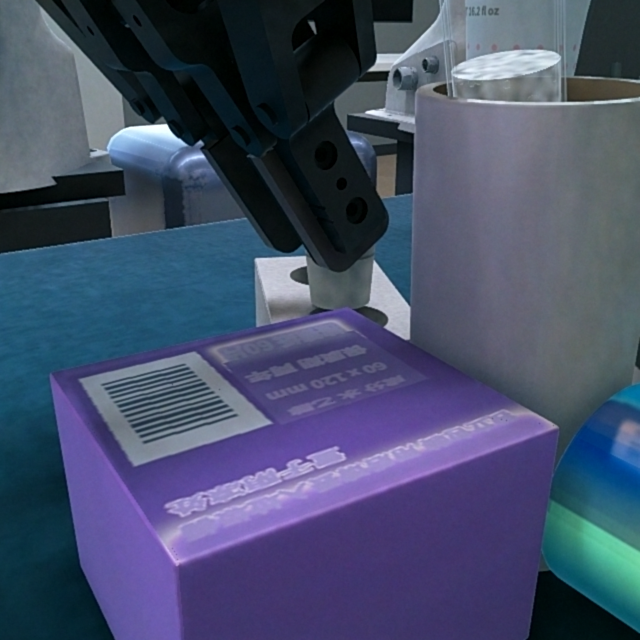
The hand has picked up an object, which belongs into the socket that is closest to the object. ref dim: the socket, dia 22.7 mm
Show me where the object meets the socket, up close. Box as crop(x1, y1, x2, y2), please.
crop(270, 240, 460, 430)
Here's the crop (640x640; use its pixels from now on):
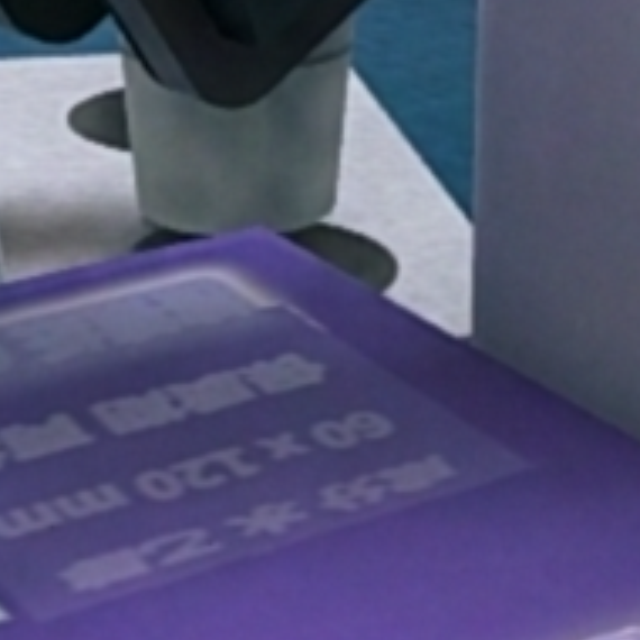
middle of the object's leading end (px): [236, 207]
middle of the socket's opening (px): [260, 264]
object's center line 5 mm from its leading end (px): [236, 149]
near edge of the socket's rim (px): [260, 318]
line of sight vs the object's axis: 73 degrees
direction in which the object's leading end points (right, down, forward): [0.02, 0.95, 0.32]
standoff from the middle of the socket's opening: 2.8 mm
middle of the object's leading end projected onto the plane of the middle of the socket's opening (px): [236, 238]
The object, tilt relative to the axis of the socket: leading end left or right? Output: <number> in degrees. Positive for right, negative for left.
1
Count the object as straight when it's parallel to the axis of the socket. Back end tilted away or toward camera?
away
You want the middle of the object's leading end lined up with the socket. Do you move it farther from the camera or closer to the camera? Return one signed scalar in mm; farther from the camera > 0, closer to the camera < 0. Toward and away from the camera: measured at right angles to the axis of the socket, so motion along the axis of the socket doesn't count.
-5.9
